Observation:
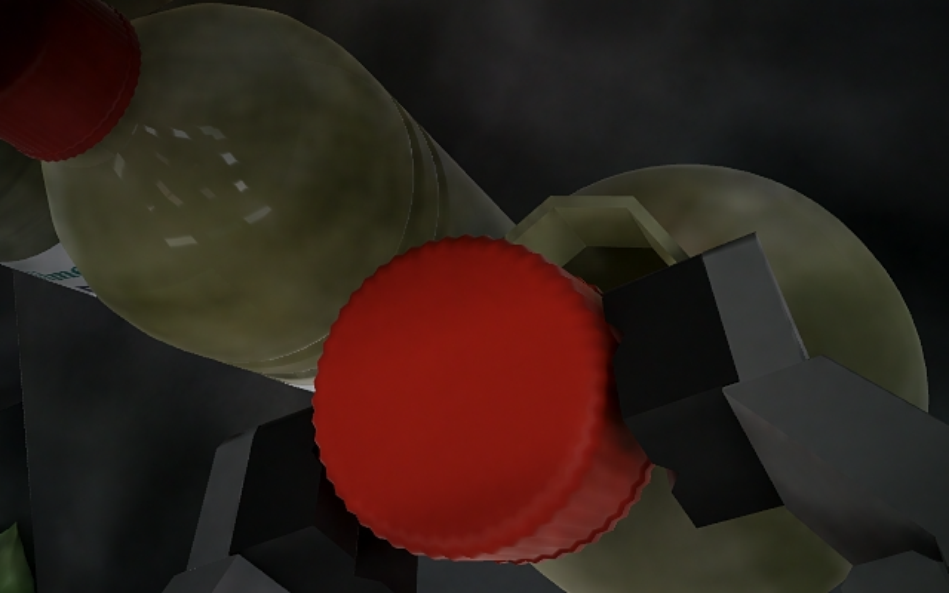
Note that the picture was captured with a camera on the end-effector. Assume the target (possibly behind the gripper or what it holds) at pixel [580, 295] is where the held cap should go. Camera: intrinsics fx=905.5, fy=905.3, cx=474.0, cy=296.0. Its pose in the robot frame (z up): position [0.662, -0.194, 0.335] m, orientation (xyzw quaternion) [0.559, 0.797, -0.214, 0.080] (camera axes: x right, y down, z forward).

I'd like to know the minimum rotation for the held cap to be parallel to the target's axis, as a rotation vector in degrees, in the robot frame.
[-2, -2, 0]
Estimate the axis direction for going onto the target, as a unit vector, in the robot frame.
[0.00, 0.00, -1.00]
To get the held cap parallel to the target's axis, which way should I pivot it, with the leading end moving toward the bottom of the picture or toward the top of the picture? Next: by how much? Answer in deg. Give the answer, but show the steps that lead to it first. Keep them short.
Leading end at x=521, y=412
10 mm back along its center line: x=483, y=400
If it were straight, that would be at x=488, y=398
The difference has a component of 2.4 px toward the bottom of the picture
At about 10.3 px/mm, that's 2.4 / 10.3 = 0.2 mm
Its tail end leans asin(0.2 / 10) = 1° that way, so its leading end points toward the top of the picture
=> Down, 1 deg
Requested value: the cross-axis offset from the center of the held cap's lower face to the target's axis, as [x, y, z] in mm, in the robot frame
[-14.5, 0.3, 0.0]
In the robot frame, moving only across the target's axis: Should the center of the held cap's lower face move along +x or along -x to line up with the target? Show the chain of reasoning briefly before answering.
Move right ≈ 5.9 mm, along [-0.39, 0.92, 0.00]
Move toward the bottom of the picture ≈ -13.2 mm, along [0.92, 0.39, 0.00]
x: 5.9 × -0.39 + -13.2 × 0.92 = -14.4 mm
=> -x
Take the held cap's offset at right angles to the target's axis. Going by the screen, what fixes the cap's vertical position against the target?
Bring it higher
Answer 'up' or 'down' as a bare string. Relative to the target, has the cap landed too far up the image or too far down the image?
down
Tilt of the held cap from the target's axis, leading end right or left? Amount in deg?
Right, 3 deg
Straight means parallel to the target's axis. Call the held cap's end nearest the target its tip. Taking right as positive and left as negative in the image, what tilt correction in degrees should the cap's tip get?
-3°
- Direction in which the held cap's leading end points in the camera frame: [0.41, 0.23, 0.88]
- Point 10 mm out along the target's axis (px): x=554, y=270
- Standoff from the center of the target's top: 3.5 mm
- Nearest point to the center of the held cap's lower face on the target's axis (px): x=571, y=287
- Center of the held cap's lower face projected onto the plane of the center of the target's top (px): x=531, y=416
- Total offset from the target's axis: 14.5 mm
